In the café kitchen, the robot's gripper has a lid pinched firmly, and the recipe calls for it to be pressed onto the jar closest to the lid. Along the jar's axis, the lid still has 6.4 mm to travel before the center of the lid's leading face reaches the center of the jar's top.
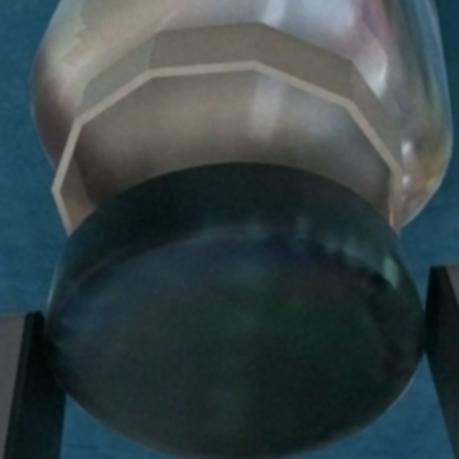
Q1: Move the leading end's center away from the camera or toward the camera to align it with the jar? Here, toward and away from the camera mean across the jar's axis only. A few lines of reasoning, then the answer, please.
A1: Leading end at [230, 310], jar at [225, 217]
Gap along the axis ≈ 6.4 mm
Pushed straight on, it lands at [233, 285]
Its miss has a component of 66.5 px away from the camera
Scale that way ≈ 3.92 px/mm
Offset = 66.5 / 3.92 = 17.0 mm
So: Toward
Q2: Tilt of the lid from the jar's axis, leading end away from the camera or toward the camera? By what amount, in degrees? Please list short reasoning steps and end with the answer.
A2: If it were straight, the lid would be seen about 48° from end-on
It's seen about 47° from end-on
Its tail end leans 48 - 47 = 1° toward the camera, so its leading end points away from the camera
So: Away, 1 degree
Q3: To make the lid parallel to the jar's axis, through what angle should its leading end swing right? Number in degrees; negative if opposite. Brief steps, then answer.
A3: Leading end at [230, 310]
10 mm back along its center line: [233, 351]
If it were straight, that would be at [226, 351]
The difference has a component of 7.3 px right
At about 5.64 px/mm, that's 7.3 / 5.64 = 1.3 mm
Its tail end leans asin(1.3 / 10) = 7° that way, so its leading end points left
So: 7
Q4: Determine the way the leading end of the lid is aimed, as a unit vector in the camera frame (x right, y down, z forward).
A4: [0.01, -0.74, 0.67]
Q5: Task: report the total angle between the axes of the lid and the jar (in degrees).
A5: 8 degrees
